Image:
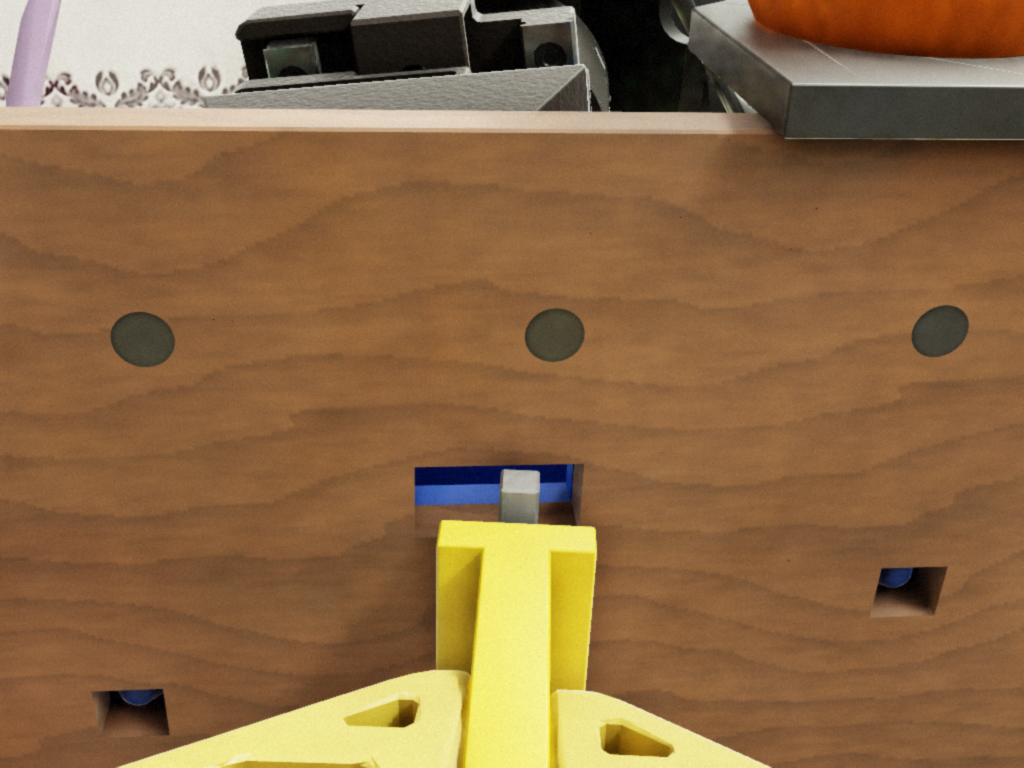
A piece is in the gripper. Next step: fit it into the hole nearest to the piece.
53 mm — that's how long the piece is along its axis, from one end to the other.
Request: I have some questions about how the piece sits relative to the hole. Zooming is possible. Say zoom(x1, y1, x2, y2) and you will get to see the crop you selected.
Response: zoom(320, 338, 750, 768)
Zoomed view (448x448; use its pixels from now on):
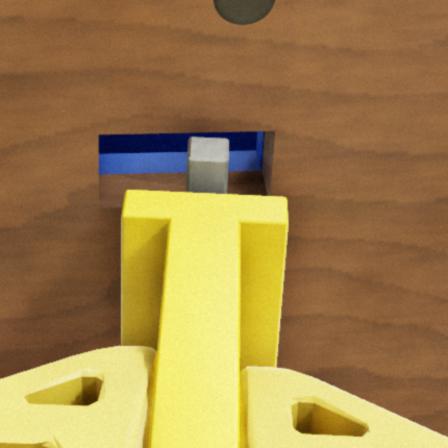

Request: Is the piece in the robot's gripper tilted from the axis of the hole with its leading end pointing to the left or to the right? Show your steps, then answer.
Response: Leading end at (206, 201)
30 mm back along its center line: (195, 424)
If it were straight, that would be at (242, 427)
The difference has a component of 45.6 px to the left
At about 12.45 px/mm, that's 45.6 / 12.45 = 3.7 mm
Its tail end leans asin(3.7 / 30) = 7° that way, so its leading end points to the right
So: right

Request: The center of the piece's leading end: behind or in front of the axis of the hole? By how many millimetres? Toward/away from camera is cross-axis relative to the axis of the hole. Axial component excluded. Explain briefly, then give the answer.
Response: Leading end at (206, 201), hole at (186, 169)
Gap along the axis ≈ 3.6 mm
Pushed straight in, it lands at (202, 181)
Its miss has a component of 14.1 px away from the viewer
Scale that way ≈ 7.83 px/mm
Offset = 14.1 / 7.83 = 1.8 mm
So: behind, 1.8 mm

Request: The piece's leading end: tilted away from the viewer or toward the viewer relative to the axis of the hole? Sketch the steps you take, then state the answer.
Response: If it were straight, the piece would be seen about 37° from end-on
It's seen about 36° from end-on
Its tail end leans 37 - 36 = 1° toward the viewer, so its leading end points away from the viewer
So: away
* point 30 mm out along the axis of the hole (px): (216, 381)
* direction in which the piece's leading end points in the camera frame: [0.03, -0.49, 0.87]
